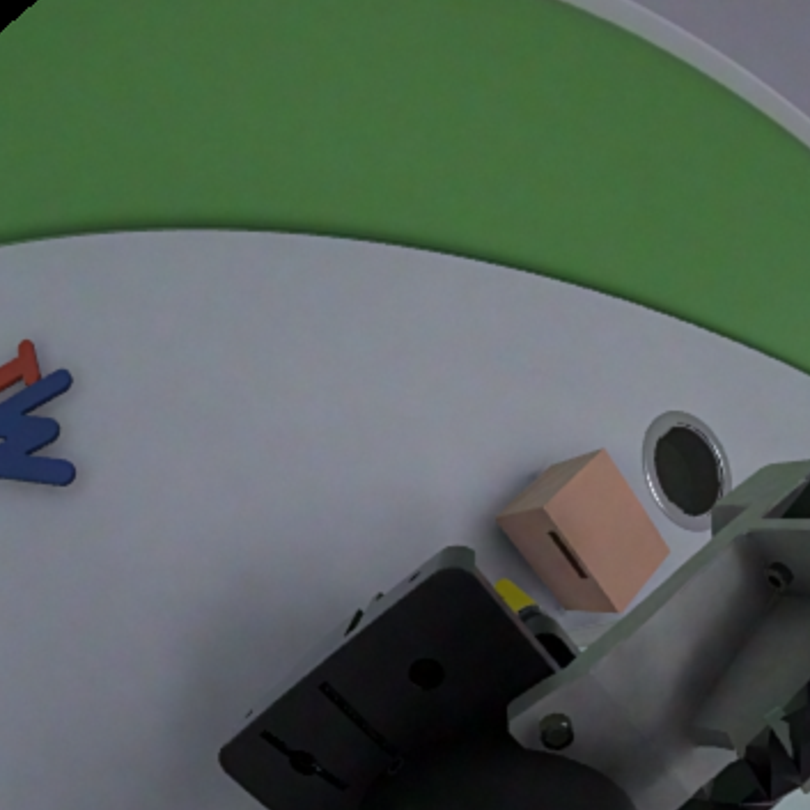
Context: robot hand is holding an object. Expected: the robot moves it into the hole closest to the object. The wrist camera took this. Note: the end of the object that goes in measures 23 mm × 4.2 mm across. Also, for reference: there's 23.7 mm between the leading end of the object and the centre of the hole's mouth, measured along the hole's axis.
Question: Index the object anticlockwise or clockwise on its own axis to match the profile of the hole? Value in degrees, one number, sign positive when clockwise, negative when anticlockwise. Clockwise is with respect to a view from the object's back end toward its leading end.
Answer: 27
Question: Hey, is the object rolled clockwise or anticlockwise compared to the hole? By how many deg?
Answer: Anticlockwise, 27°
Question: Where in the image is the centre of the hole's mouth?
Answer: (568,555)
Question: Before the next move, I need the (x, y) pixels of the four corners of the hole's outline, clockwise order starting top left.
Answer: (546,531), (554,530), (589,578), (581,578)
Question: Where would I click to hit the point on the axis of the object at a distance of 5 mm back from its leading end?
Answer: (518,605)
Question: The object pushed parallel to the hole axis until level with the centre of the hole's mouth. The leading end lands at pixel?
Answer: (566,554)
